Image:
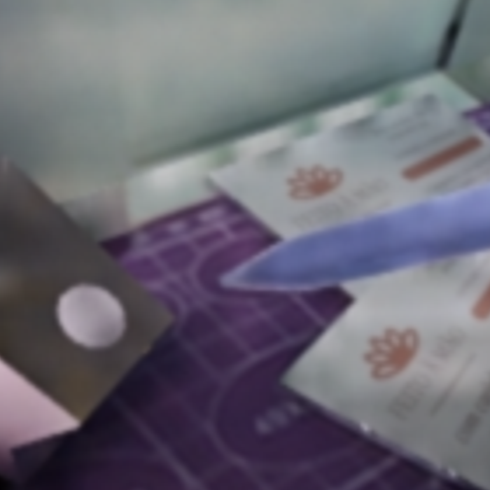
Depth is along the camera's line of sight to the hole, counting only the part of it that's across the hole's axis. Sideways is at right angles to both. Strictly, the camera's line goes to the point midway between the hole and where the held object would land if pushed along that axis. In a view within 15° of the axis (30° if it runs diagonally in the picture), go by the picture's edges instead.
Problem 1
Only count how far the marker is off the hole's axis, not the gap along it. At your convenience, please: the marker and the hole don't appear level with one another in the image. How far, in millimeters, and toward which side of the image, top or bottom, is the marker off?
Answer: Toward the bottom, 3 mm
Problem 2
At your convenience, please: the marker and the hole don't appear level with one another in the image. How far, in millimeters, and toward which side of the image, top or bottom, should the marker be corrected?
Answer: Toward the top, 3 mm
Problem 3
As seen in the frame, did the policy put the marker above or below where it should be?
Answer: Below
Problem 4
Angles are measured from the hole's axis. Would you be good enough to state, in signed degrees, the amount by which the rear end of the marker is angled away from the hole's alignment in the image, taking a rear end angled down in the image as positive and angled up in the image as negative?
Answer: +6°
